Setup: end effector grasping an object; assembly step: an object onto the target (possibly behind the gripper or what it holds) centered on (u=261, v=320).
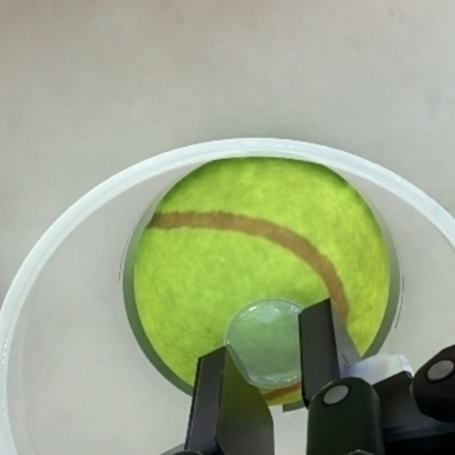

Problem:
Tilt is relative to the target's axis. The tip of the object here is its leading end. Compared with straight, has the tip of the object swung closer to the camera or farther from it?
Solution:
closer

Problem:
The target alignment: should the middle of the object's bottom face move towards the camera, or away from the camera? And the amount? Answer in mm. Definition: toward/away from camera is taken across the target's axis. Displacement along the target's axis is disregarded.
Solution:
towards, 1.7 mm
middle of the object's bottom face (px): (273, 337)
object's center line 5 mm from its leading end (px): (273, 348)
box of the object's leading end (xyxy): [227, 294, 319, 378]
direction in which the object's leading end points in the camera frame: [-0.07, -0.28, 0.96]
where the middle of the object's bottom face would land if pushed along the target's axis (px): (273, 327)
